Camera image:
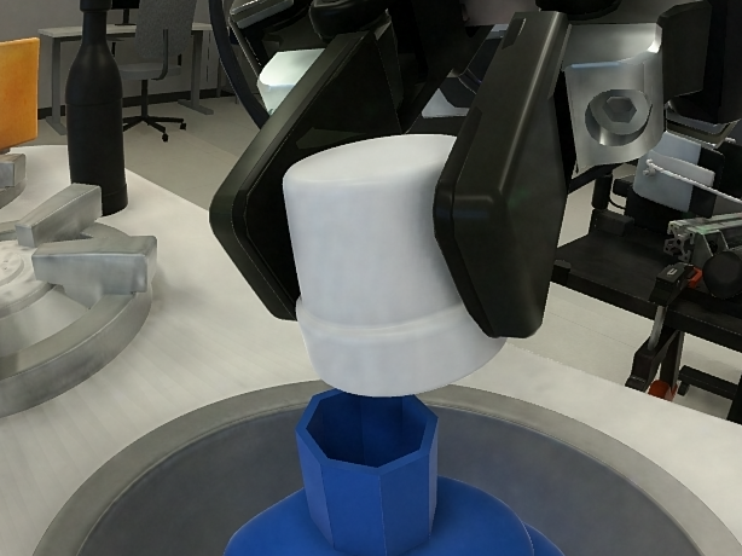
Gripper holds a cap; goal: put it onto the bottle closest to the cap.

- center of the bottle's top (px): (367,423)
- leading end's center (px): (409,336)
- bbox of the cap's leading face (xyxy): [310, 290, 510, 398]
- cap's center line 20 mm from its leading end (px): (379,179)
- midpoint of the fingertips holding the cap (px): (363,289)
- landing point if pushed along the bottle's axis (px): (407,430)
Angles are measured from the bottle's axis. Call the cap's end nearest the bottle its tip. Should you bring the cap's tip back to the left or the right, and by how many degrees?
The left, 13°
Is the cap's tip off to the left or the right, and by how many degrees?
The right, 13°
